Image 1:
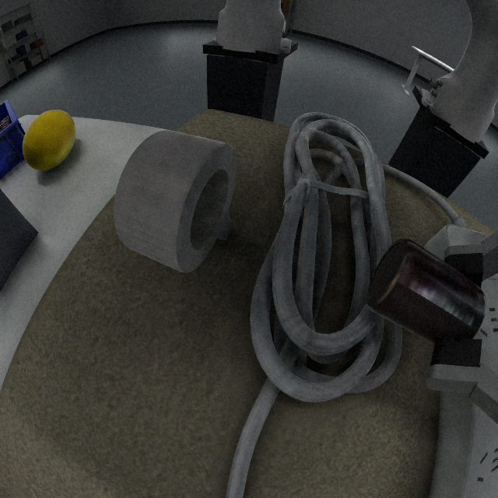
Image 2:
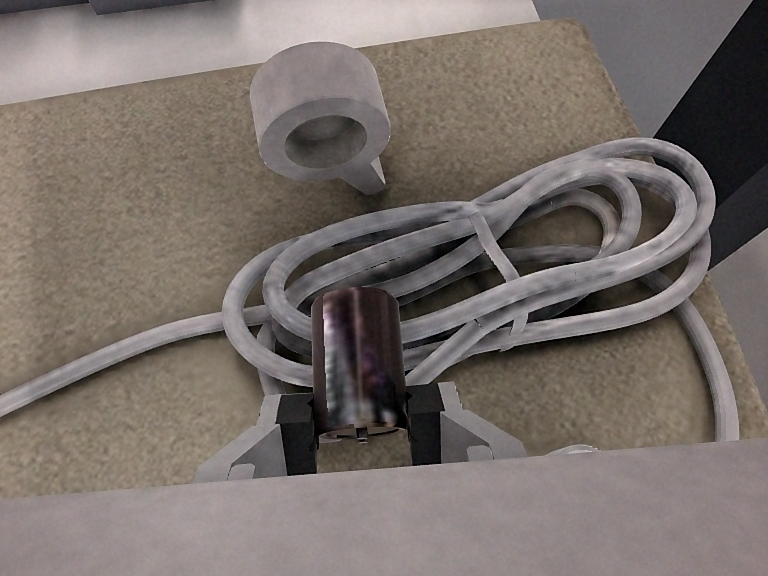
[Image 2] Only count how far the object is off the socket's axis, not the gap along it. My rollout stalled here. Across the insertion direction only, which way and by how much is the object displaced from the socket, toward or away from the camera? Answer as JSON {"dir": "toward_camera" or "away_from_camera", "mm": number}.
{"dir": "toward_camera", "mm": 5}
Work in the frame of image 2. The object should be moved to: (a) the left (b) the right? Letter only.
b
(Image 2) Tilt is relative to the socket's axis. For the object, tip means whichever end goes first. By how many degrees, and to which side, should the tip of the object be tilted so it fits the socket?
8° to the left
